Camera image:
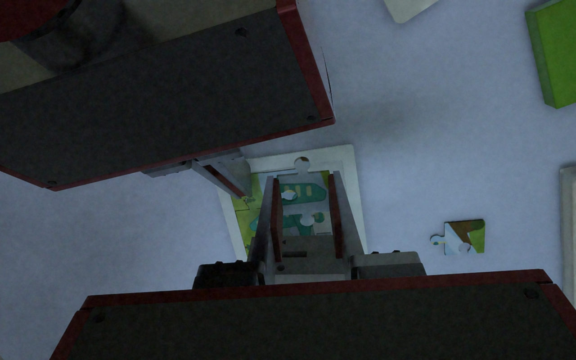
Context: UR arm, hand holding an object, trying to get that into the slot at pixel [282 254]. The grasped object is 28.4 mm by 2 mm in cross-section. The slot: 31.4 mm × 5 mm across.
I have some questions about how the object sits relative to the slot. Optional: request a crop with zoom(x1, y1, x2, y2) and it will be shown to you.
zoom(230, 120, 400, 290)
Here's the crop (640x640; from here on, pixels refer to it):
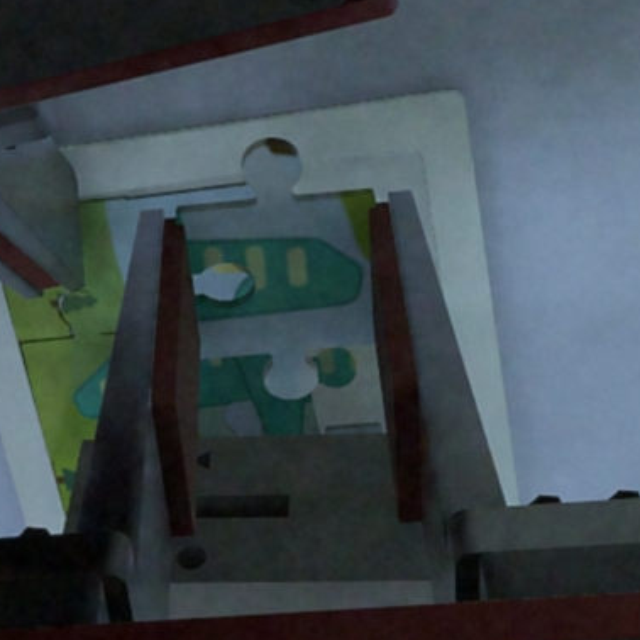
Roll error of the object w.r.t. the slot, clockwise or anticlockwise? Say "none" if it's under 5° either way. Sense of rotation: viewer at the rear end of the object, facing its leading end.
anticlockwise
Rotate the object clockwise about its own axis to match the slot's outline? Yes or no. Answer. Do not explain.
yes
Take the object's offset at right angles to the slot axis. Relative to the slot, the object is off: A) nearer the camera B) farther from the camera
A
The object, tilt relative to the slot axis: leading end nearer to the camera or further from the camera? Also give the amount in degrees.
further, 0.6°
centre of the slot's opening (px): (197, 507)
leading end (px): (292, 395)
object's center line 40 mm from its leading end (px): (274, 193)
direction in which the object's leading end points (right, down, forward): [0.10, 0.78, 0.62]
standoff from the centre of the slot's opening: 26.1 mm
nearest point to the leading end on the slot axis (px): (176, 398)
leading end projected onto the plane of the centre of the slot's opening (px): (306, 505)
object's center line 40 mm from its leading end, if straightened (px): (267, 192)
